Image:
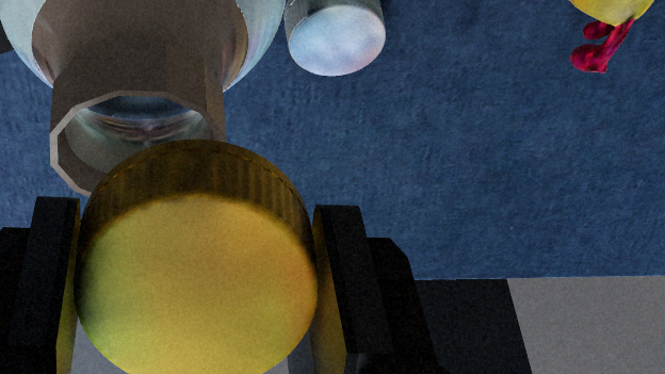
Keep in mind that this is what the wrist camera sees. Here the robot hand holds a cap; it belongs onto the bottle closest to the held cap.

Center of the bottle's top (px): [137, 152]
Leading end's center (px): [195, 239]
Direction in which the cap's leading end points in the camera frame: [-0.01, -0.47, 0.88]
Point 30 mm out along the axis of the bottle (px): [138, 284]
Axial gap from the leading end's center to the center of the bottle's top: 25.1 mm
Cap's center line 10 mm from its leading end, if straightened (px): [197, 288]
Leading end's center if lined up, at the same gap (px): [138, 261]
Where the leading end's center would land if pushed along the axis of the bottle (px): [190, 129]
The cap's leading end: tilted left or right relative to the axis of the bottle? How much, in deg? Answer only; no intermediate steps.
2 deg right
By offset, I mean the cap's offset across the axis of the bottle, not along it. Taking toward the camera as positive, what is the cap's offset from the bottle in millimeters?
5.8 mm
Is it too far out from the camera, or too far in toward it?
Too far in toward the camera, 5.8 mm.
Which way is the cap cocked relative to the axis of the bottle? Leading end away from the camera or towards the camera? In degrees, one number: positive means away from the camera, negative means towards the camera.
20
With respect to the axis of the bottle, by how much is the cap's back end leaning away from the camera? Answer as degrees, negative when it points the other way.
-20
